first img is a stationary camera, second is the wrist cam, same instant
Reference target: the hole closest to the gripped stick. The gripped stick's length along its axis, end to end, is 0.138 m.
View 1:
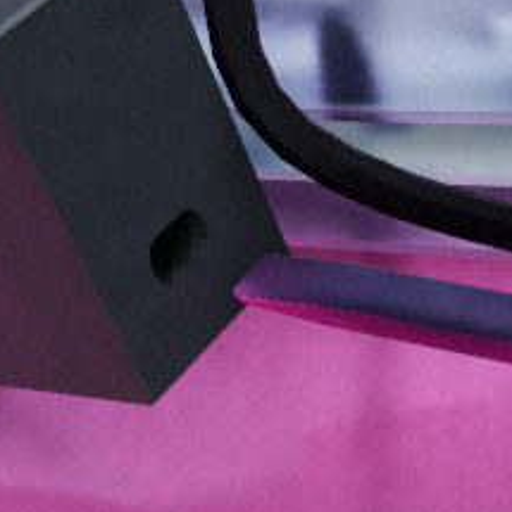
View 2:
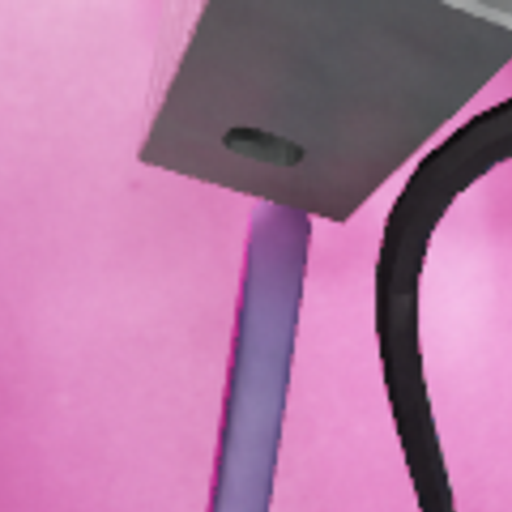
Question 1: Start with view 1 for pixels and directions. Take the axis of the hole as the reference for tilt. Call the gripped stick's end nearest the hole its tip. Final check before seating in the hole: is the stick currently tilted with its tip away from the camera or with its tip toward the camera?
It is tilted with its tip 10° toward the camera.
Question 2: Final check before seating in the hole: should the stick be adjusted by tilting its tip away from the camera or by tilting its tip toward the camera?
It should be adjusted by tilting its tip 10° away from the camera.
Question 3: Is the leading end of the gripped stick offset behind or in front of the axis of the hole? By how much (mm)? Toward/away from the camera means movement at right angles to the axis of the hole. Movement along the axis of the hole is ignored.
8 mm behind
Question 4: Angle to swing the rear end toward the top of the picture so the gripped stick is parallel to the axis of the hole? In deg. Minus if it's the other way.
6
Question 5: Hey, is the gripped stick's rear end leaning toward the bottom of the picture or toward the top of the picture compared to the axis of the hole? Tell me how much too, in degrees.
6° down
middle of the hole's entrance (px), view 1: [179, 247]
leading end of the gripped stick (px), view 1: [247, 276]
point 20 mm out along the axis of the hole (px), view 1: [339, 258]
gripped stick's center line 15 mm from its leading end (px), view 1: [377, 301]
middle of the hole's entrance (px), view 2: [263, 147]
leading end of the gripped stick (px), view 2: [282, 206]
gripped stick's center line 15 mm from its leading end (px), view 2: [262, 344]
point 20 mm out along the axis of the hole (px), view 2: [232, 335]
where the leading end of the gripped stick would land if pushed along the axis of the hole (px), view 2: [285, 188]
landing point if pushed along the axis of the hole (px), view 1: [233, 275]
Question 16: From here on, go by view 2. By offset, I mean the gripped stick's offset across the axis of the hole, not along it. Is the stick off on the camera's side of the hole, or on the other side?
the other side
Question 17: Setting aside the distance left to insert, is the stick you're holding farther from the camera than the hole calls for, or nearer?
Farther
